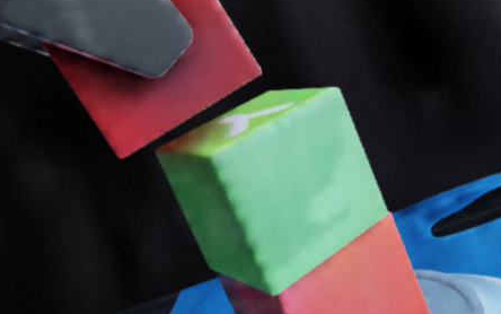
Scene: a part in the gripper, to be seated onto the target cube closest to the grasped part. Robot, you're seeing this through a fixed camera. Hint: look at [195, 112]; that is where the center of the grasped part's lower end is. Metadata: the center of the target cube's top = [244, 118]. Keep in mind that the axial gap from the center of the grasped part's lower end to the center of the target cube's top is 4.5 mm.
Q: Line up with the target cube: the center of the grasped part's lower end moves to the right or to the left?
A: Right
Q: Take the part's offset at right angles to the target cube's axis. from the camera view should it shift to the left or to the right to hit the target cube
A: to the right
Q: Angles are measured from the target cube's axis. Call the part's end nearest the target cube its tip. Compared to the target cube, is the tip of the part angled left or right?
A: Right.
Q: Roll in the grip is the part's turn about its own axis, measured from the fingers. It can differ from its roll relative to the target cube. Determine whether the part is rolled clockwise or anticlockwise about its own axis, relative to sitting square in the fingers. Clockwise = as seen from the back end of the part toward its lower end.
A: Clockwise
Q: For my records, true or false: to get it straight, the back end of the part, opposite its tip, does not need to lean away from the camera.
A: True
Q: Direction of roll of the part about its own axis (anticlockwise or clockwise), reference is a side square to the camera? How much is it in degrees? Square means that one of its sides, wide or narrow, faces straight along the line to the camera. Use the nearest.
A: Clockwise, 2 degrees
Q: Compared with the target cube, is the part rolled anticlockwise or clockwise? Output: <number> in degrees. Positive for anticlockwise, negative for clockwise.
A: -22
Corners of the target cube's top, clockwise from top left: [152, 149], [268, 89], [340, 85], [212, 156]
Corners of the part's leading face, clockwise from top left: [119, 161], [136, 146], [254, 74], [263, 72]
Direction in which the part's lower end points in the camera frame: [0.51, 0.85, 0.13]
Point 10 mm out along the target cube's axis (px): [224, 73]
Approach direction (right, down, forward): [0.34, 0.91, 0.23]
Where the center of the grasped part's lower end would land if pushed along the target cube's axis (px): [204, 132]
